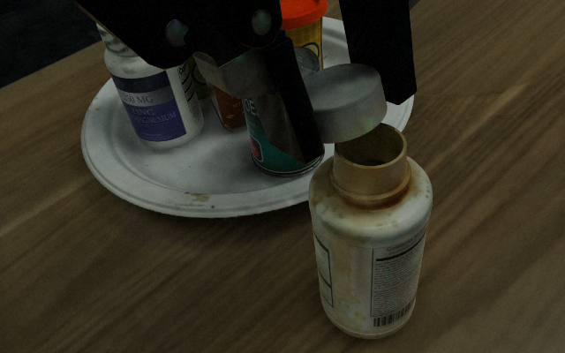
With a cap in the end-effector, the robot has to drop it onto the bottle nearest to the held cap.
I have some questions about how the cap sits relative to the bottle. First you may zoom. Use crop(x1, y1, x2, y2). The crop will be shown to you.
crop(270, 0, 460, 190)
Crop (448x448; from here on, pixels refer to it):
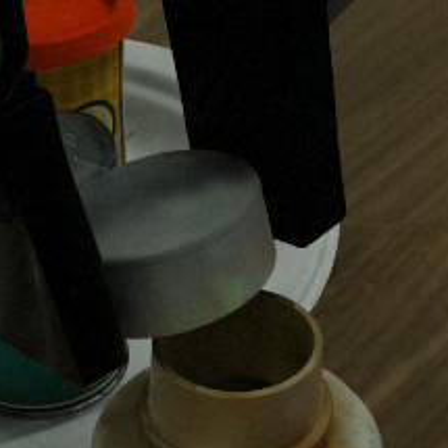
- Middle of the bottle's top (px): [236, 338]
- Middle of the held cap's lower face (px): [169, 276]
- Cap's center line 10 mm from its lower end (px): [152, 211]
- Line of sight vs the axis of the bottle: 49 degrees
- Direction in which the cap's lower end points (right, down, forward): [0.29, 0.74, 0.61]
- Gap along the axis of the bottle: 7.5 mm
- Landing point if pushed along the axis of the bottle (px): [170, 320]
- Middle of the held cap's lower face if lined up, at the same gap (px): [237, 293]
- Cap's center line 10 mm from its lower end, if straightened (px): [167, 212]

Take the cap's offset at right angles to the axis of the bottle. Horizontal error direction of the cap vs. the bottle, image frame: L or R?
L

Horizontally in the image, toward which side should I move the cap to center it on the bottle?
The right.

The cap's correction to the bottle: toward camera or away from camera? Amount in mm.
Toward camera, 3.8 mm.

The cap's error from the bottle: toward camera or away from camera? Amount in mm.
Away from camera, 3.8 mm.

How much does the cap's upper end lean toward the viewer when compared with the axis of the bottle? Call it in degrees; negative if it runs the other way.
-4

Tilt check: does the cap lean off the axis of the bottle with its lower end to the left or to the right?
Right

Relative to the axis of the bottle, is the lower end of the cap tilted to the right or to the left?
Right
